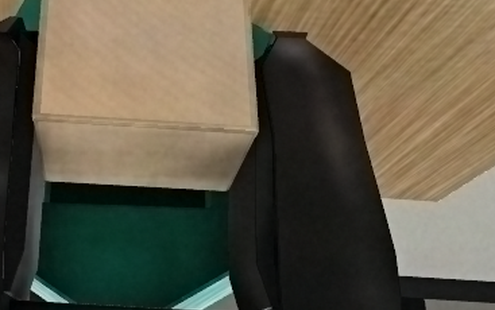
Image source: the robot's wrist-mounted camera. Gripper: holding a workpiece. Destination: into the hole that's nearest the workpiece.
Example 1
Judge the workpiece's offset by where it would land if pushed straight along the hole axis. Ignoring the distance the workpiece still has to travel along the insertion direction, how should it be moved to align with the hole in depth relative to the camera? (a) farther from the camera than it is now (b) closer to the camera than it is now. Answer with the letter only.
a
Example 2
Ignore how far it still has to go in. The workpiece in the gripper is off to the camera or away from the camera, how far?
To the camera, 2.7 mm.
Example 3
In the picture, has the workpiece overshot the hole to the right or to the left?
It has overshot to the right.
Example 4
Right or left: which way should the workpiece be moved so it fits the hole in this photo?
left
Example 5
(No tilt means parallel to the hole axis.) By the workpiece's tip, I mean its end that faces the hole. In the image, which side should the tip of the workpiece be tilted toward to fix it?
Right
